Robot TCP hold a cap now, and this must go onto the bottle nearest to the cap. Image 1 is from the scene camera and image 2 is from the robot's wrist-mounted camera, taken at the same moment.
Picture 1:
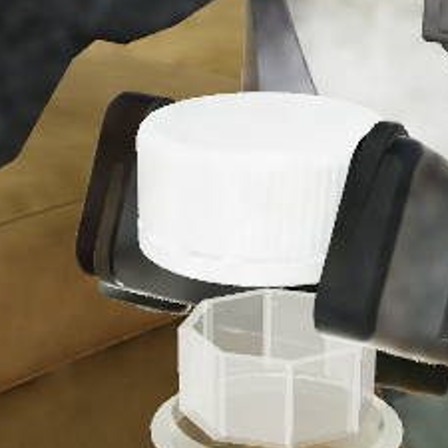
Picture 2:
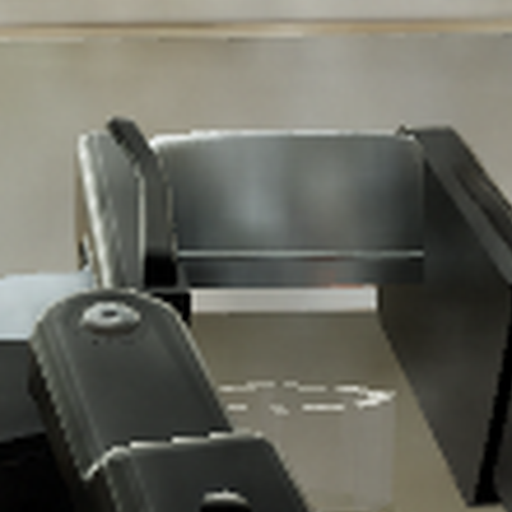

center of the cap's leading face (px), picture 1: (265, 240)
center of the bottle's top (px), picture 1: (278, 323)
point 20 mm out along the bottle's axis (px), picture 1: (281, 159)
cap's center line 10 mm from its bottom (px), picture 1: (266, 155)
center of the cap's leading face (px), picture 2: (279, 284)
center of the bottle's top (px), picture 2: (274, 396)
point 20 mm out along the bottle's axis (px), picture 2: (275, 188)
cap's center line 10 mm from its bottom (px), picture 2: (279, 181)
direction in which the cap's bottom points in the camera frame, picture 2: [0.00, 0.99, -0.13]
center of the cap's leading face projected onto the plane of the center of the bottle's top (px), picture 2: (278, 394)
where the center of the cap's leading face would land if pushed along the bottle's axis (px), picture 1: (264, 327)
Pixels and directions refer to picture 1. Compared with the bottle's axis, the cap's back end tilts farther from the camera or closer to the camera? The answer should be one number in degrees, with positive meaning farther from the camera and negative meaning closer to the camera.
-1
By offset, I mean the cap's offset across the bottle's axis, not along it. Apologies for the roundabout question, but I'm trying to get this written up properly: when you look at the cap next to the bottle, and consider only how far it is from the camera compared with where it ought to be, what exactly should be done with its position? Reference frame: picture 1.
Move it farther from the camera
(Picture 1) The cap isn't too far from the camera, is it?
No, it isn't.
